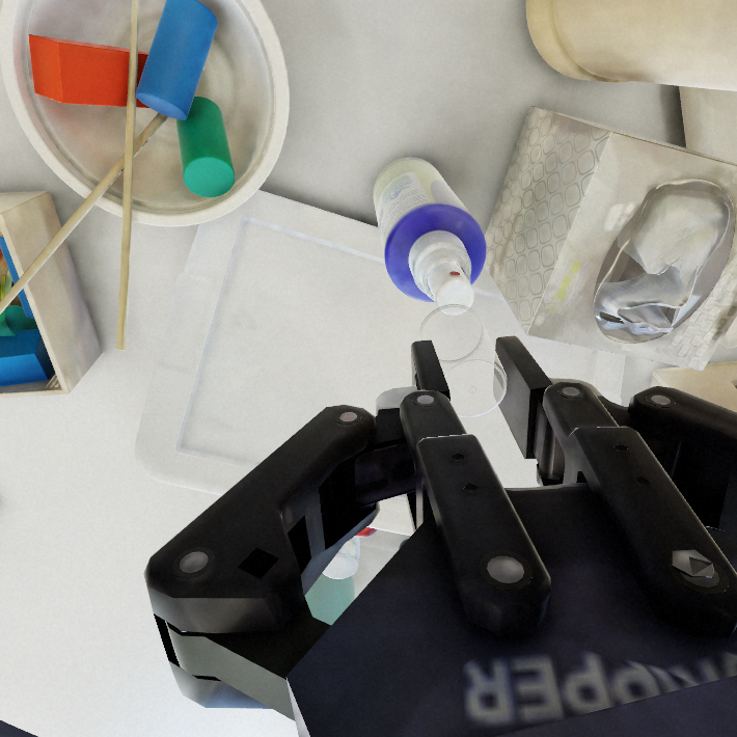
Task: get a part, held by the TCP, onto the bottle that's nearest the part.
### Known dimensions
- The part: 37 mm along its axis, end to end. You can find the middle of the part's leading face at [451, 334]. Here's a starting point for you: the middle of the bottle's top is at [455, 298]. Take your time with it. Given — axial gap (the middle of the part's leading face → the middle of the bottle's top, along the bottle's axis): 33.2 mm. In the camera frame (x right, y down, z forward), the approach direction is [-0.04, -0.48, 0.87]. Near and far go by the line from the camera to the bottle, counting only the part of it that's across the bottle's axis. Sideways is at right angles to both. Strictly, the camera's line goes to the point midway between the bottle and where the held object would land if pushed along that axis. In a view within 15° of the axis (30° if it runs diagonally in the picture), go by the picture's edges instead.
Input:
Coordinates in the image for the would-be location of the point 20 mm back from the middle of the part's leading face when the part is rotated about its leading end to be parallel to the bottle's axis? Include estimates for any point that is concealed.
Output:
[461, 362]
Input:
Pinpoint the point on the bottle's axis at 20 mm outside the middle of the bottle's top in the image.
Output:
[464, 319]
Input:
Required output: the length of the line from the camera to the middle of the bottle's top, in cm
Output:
22.3 cm
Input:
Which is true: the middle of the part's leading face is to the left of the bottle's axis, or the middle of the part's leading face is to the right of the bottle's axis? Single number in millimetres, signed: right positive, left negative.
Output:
-6.6
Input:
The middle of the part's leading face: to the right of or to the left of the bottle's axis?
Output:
left
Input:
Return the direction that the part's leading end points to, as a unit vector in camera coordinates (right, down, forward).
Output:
[-0.04, -0.47, 0.88]
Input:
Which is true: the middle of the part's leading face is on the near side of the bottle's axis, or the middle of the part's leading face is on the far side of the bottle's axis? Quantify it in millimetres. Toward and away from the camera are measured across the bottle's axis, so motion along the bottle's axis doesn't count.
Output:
near side, 3.5 mm
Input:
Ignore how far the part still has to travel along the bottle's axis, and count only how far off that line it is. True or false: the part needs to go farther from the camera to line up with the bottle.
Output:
True
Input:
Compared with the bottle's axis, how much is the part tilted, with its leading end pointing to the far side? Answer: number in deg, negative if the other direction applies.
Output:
1
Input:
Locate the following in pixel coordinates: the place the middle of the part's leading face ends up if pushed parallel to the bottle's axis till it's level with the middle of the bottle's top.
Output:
[437, 297]
